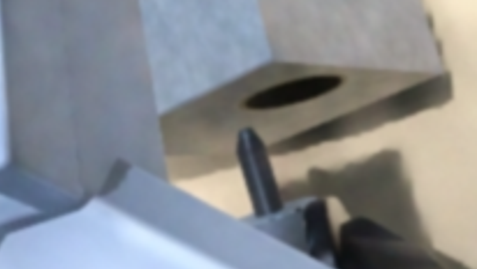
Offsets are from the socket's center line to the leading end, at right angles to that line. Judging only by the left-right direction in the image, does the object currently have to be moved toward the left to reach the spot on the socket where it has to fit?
No
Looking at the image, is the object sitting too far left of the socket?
Yes
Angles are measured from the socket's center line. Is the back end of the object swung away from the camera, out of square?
Yes
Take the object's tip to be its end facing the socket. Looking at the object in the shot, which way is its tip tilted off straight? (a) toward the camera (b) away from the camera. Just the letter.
a
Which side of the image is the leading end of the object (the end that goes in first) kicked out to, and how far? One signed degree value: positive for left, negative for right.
3.1°
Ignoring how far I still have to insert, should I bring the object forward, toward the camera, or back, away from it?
I should bring it back.
